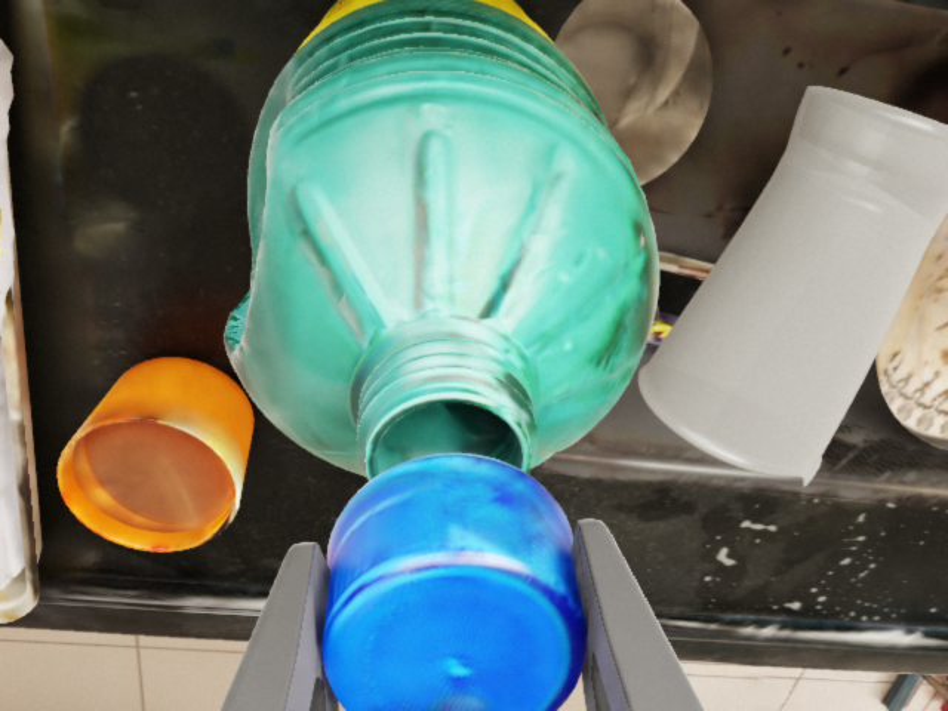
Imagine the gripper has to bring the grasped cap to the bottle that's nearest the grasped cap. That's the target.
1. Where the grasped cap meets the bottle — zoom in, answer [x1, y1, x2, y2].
[290, 271, 730, 711]
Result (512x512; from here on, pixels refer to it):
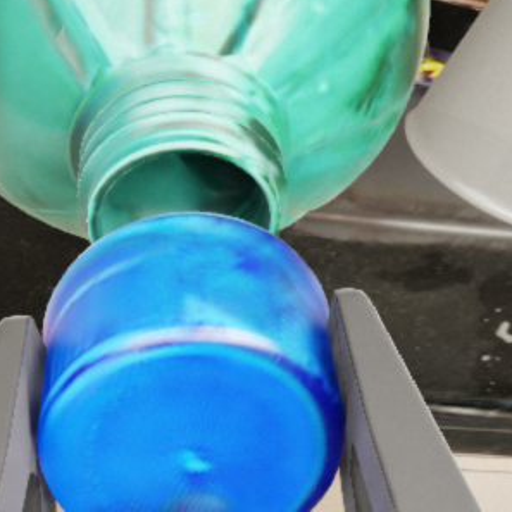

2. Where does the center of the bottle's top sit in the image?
x=184, y=226

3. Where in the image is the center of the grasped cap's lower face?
x=187, y=328

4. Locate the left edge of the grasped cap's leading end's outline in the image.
x=46, y=337

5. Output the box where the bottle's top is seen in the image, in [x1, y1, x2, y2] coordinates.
[86, 146, 281, 298]

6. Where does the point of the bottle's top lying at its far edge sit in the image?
x=188, y=298

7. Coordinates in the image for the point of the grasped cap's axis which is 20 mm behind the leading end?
x=193, y=456

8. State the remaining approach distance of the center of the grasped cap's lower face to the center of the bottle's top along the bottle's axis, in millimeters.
17 mm

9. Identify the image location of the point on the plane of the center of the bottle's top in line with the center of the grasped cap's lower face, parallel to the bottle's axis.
x=182, y=237

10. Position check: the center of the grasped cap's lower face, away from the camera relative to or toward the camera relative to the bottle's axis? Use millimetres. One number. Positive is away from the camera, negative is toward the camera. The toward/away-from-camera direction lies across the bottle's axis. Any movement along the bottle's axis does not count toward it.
+2

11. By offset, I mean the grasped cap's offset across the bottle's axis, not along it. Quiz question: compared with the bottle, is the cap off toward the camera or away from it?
Away from it

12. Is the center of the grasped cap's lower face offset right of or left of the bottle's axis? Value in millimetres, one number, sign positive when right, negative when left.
0

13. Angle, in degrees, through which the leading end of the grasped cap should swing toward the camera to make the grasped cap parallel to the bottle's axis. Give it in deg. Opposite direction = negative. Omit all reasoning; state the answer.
+7

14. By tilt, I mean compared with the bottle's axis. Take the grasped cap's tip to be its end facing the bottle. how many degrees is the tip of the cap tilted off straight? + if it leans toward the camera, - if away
-7°
